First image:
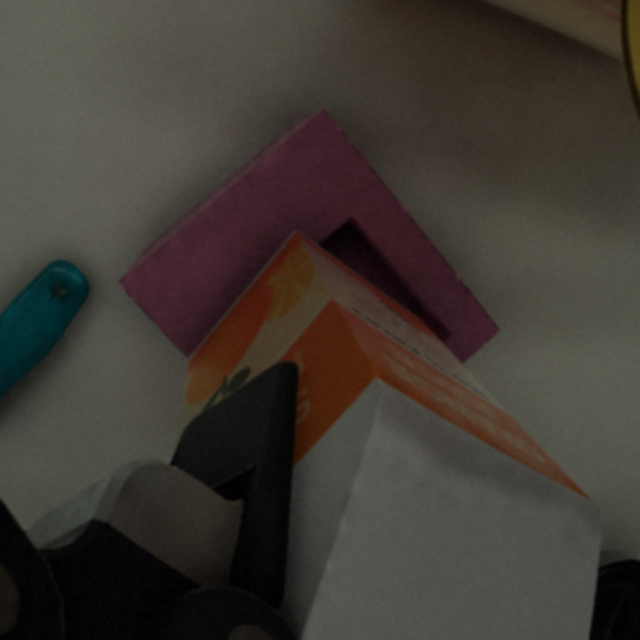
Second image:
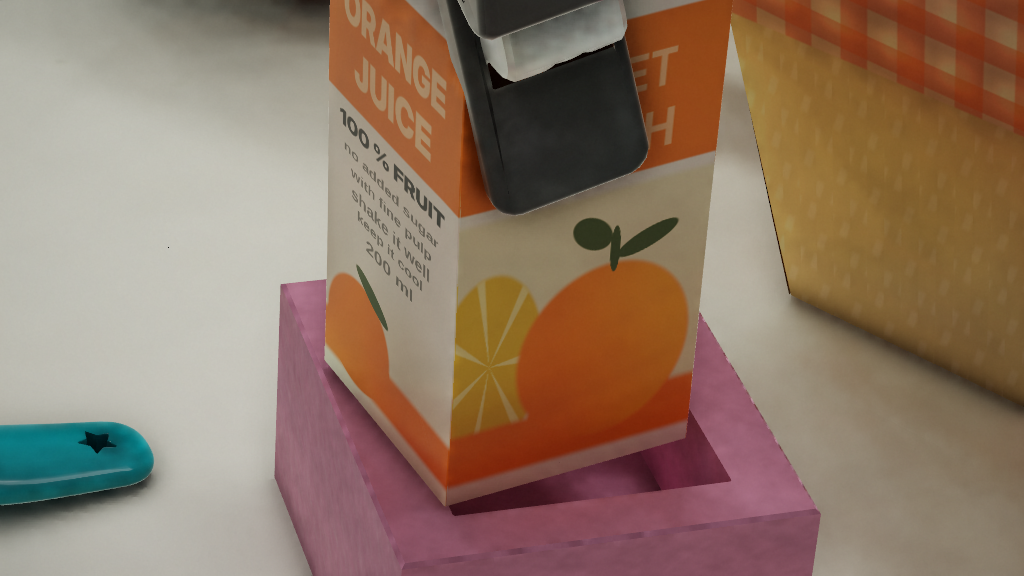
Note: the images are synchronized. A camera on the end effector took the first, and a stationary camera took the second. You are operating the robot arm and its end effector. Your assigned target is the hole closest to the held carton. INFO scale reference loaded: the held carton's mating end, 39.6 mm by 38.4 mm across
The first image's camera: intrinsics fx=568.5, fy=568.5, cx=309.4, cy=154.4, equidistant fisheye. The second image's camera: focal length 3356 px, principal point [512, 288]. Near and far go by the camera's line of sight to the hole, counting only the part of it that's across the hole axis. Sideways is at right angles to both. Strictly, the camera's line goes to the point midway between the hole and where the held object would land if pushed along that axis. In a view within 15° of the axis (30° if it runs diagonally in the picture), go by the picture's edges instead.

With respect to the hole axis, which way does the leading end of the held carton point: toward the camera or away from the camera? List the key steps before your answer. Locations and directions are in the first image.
If it were straight, the held carton would be seen about 22° from end-on
It's seen about 24° from end-on
Its rear end leans 24 - 22 = 2° away from the camera, so its leading end points toward the camera
Final answer: Toward
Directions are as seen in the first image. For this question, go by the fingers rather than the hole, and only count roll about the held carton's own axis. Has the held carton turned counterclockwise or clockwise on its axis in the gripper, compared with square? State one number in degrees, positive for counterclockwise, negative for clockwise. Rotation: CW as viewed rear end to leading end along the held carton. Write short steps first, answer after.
Across its leading end, its midline runs from [255, 400] to [359, 274]
Square in the fingers, that would run from [246, 393] to [368, 282]
So it's rolled about 8° counterclockwise
Final answer: 8
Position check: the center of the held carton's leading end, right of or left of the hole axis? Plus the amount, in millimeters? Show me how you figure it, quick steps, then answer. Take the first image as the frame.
Leading end at [306, 339], hole at [337, 334]
Gap along the axis ≈ 1.1 mm
Pushed straight in, it lands at [305, 338]
Its miss has a component of 30.2 px left
Scale that way ≈ 4.29 px/mm
Offset = 30.2 / 4.29 = 7.0 mm
Final answer: Left, 7.0 mm
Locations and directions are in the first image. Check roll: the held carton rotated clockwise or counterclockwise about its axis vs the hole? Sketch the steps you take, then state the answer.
Across its leading end, its midline runs from [255, 400] to [359, 274]
Matched to the hole, that would run from [242, 390] to [372, 285]
So it's rolled about 12° counterclockwise
Final answer: Counterclockwise
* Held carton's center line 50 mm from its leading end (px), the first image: [350, 461]
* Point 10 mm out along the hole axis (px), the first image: [345, 350]
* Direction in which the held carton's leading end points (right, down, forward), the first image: [-0.14, -0.07, 0.99]
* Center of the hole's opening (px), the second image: [550, 416]
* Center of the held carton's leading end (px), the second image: [503, 398]
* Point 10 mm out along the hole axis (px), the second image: [555, 359]
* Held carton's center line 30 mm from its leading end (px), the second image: [516, 227]
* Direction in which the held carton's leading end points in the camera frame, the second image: [-0.06, 0.82, 0.57]
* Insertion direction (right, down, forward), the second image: [-0.06, 0.83, 0.55]
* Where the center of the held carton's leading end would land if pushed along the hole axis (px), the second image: [502, 404]
